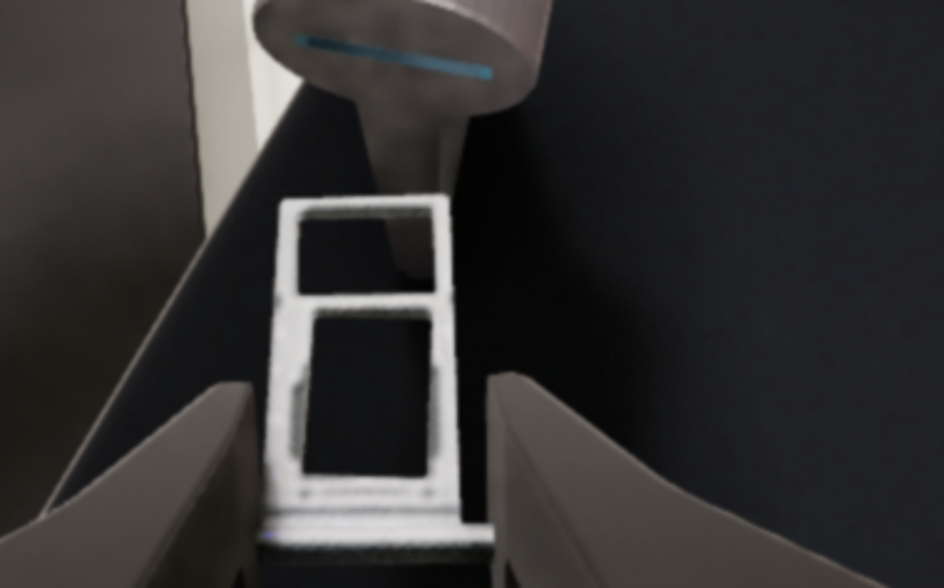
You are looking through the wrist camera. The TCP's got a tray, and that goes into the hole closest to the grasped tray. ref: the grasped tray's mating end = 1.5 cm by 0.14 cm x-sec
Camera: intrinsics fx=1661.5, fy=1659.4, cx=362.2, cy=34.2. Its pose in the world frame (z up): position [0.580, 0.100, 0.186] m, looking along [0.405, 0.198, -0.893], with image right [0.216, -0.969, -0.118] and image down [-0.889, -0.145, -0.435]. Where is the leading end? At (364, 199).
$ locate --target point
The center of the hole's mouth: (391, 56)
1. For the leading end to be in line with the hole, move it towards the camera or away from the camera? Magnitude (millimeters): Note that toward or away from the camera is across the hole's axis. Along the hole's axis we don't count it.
Away, 0.5 mm

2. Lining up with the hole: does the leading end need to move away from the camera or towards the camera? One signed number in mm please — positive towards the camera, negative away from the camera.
-0.5

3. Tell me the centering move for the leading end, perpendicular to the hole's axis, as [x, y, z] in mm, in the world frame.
[0.0, 0.6, -0.4]

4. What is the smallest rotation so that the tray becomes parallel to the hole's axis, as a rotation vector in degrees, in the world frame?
[0, -16, -14]

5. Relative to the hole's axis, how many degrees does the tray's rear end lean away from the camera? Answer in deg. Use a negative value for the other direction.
-18.2

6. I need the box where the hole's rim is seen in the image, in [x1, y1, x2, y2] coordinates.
[305, 36, 478, 76]

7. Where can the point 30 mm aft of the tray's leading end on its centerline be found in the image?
(365, 524)

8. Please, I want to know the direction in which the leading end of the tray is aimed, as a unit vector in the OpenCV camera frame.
[0.00, -0.75, 0.66]

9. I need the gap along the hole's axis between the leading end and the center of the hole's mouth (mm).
14.0 mm

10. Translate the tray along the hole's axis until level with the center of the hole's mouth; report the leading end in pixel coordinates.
(397, 55)
